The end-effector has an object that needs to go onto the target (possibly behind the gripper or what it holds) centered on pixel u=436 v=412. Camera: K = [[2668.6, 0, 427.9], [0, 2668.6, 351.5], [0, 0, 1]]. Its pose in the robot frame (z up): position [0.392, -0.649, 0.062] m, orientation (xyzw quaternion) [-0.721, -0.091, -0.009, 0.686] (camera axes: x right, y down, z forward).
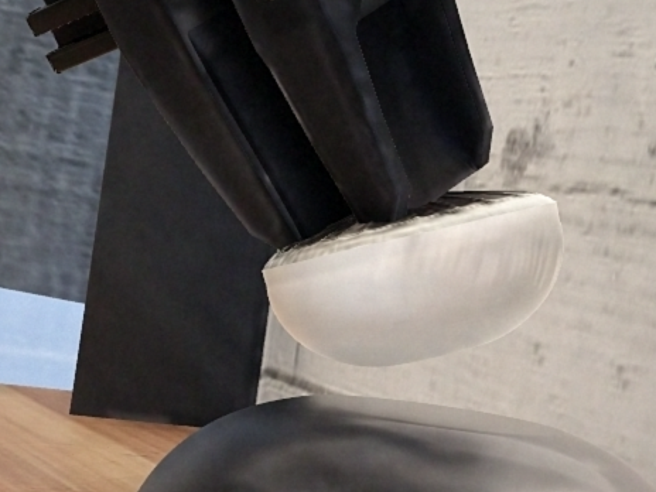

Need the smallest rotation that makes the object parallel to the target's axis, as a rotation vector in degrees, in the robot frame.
[-2, 20, 0]
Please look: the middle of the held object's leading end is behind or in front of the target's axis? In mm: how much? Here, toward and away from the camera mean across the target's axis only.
Unclear from this view: somewhere between 8 mm in front and 3 mm behind. A closer look or another angle would help.
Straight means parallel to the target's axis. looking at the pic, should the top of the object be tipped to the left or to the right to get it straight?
right
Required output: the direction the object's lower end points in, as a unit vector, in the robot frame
[0.35, 0.04, -0.94]
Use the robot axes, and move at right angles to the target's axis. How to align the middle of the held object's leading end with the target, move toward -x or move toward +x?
+x
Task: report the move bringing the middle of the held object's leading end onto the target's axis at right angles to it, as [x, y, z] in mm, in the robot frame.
[1.6, -1.0, 0.0]
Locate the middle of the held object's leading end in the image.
(434, 356)
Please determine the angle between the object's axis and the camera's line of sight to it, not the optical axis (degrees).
87 degrees
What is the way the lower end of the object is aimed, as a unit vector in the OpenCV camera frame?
[0.21, 0.98, 0.05]
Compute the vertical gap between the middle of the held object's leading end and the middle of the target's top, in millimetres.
8 mm
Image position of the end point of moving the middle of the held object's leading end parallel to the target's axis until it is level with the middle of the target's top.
(427, 410)
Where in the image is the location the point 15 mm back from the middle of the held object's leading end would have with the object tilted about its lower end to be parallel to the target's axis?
(448, 256)
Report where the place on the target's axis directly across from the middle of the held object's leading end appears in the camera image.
(444, 357)
